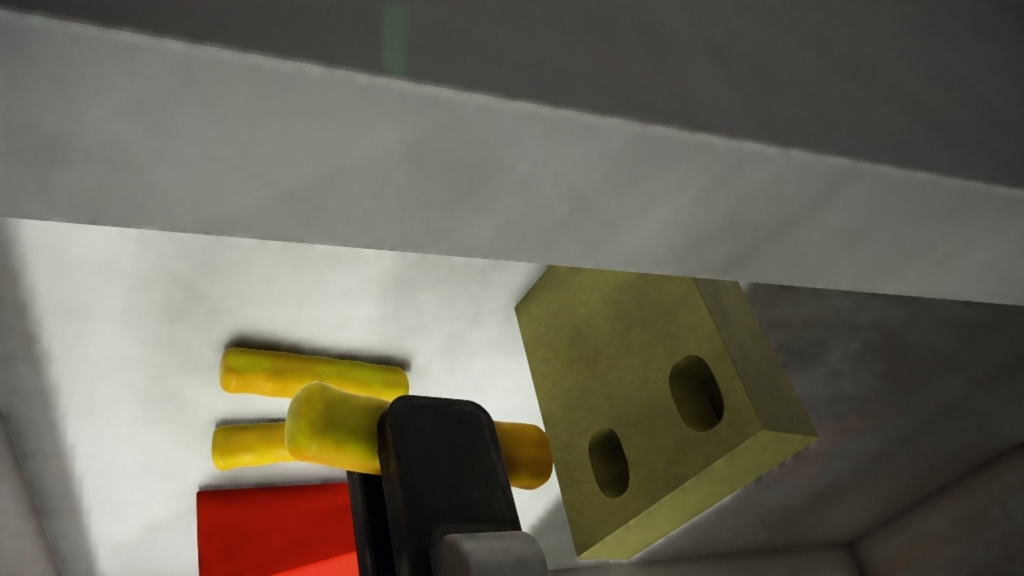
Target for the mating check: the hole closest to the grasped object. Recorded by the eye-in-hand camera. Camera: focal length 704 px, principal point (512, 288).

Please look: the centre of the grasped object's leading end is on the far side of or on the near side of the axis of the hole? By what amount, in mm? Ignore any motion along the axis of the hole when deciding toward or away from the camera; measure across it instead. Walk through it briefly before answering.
Leading end at (543, 457), hole at (608, 462)
Gap along the axis ≈ 19.9 mm
Pushed straight in, it lands at (616, 463)
Its miss has a component of 7.8 px to the near side
Scale that way ≈ 2.91 px/mm
Offset = 7.8 / 2.91 = 2.7 mm
So: 2.7 mm to the near side

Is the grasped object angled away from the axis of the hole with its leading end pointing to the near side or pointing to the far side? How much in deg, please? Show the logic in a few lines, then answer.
If it were straight, the grasped object would be seen about 55° from end-on
It's seen about 54° from end-on
Its rear end leans 55 - 54 = 1° to the near side, so its leading end points to the far side
So: 1° to the far side

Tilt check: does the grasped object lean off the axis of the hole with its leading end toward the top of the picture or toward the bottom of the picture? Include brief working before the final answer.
Leading end at (543, 457)
50 mm back along its center line: (312, 419)
If it were straight, that would be at (307, 436)
The difference has a component of 17.4 px toward the top of the picture
At about 5.93 px/mm, that's 17.4 / 5.93 = 2.9 mm
Its rear end leans asin(2.9 / 50) = 3° that way, so its leading end points toward the bottom of the picture
So: Down
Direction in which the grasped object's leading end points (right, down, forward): [0.82, 0.25, 0.51]
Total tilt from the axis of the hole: 4°
